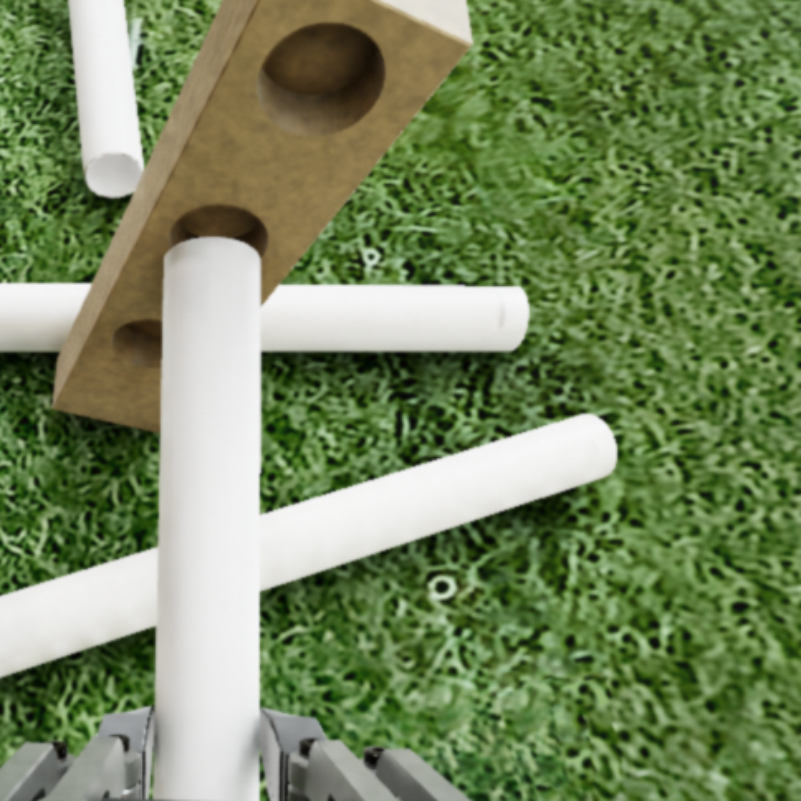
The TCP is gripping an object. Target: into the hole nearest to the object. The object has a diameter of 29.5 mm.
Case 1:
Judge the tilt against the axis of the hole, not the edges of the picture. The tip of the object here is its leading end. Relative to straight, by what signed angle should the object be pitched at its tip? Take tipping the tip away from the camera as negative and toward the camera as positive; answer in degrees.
-14°

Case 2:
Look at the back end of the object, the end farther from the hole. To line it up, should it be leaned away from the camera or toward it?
Toward it

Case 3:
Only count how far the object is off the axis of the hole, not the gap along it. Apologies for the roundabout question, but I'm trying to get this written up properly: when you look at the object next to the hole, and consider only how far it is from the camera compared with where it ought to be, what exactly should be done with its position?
Move it closer to the camera

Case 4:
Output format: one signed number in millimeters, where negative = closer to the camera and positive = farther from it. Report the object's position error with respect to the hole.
3.4

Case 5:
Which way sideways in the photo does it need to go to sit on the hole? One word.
right

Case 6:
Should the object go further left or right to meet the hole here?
right

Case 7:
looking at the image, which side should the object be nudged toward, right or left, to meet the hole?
right
